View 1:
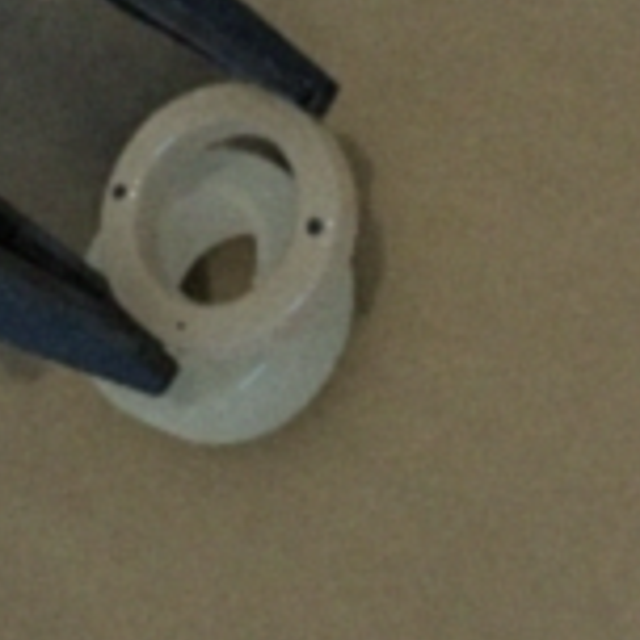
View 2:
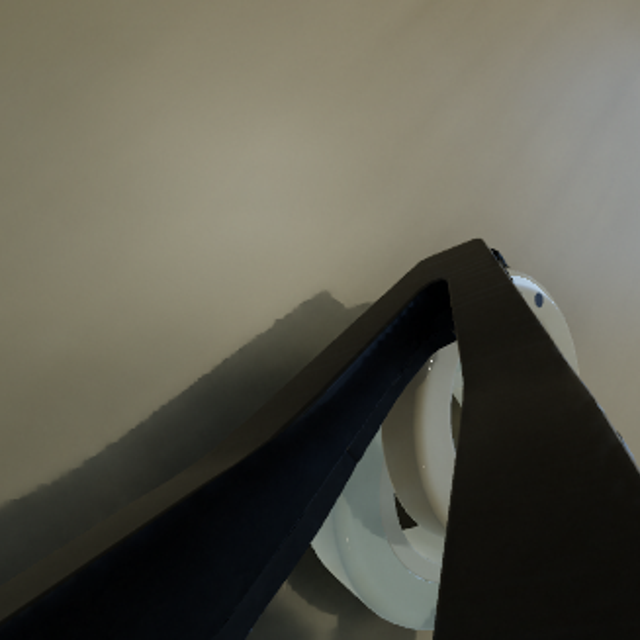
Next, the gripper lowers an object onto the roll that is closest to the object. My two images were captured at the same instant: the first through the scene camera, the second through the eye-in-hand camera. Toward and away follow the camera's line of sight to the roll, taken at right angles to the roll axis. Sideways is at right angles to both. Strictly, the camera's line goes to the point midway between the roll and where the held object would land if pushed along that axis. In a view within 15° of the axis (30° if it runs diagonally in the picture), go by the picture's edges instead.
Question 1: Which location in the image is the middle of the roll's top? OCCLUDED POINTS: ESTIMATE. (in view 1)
x=183, y=268
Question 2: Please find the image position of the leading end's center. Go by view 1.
x=235, y=220
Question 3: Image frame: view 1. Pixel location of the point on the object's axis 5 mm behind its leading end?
x=220, y=213
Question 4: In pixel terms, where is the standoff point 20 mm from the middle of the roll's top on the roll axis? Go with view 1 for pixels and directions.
x=110, y=216
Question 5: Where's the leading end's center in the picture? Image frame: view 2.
x=473, y=395
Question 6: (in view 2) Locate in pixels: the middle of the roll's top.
x=465, y=471
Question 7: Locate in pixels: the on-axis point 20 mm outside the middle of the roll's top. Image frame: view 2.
x=551, y=504
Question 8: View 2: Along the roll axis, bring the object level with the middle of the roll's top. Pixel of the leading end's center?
x=454, y=391
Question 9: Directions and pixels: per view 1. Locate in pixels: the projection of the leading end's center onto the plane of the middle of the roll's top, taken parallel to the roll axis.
x=251, y=234
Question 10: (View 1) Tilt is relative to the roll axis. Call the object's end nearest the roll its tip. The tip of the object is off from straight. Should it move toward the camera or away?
toward
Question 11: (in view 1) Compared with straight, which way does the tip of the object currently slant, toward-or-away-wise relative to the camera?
Away from the camera
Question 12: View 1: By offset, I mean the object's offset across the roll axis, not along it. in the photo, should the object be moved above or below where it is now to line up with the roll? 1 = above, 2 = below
2
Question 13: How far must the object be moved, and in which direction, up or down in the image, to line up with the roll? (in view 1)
10.5 mm down
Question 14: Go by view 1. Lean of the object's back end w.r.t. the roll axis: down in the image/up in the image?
down
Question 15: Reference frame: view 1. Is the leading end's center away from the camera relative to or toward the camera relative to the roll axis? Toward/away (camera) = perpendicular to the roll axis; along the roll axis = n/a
toward
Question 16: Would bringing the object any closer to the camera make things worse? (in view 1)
Yes
